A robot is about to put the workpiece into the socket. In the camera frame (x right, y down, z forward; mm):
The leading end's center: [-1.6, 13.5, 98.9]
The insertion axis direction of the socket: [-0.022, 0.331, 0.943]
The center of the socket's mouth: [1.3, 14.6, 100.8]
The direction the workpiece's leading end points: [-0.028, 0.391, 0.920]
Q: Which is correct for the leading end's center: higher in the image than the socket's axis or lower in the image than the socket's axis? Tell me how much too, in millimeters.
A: 0.3 mm higher
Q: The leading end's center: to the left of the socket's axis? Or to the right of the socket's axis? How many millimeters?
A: 3.0 mm left
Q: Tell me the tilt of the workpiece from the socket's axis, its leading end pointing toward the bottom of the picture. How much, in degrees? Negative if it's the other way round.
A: 4
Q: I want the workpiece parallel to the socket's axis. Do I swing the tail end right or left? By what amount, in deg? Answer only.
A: 0 degrees
